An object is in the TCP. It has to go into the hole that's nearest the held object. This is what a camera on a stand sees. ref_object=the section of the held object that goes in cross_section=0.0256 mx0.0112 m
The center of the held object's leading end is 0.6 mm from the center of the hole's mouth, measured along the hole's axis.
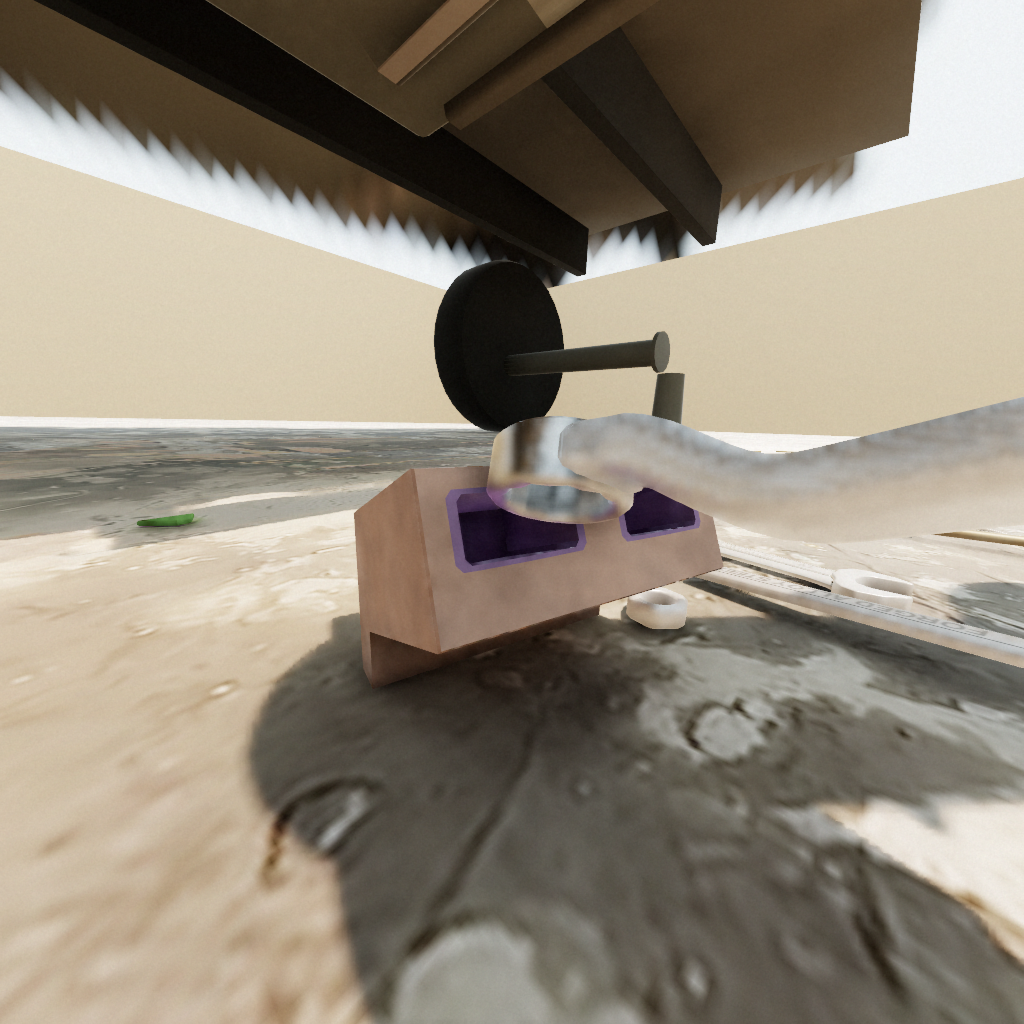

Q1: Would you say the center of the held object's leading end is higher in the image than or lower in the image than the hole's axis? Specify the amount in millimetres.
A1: 6 mm higher
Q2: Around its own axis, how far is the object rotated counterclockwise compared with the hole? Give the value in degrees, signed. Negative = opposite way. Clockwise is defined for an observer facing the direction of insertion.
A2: -20
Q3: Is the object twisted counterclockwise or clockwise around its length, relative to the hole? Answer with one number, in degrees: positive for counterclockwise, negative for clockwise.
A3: -20
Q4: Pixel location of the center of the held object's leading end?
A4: (521,491)
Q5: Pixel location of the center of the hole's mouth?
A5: (522,522)
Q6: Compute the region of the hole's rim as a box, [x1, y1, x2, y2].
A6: [455, 485, 580, 567]
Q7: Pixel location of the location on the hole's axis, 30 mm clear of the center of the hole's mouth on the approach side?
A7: (637,492)
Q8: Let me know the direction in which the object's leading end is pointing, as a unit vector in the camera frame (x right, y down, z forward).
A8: [-0.52, 0.16, 0.84]
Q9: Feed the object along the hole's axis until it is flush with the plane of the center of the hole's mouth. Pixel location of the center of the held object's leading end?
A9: (519,492)
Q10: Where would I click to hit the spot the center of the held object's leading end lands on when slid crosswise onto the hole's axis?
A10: (524,522)
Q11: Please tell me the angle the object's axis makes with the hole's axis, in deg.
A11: 0
